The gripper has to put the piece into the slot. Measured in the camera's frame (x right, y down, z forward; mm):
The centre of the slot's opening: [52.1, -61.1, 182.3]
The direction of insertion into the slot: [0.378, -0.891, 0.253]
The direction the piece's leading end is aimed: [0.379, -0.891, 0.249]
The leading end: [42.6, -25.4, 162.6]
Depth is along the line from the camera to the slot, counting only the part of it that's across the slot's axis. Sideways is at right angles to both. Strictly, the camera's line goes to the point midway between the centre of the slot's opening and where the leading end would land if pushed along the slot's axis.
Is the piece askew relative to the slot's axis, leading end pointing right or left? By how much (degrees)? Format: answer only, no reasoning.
0 degrees

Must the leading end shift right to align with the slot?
no

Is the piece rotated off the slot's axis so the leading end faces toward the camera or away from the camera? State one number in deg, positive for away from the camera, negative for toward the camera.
0

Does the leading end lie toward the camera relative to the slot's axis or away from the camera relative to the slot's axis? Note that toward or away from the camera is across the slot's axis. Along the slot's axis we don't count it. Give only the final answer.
toward
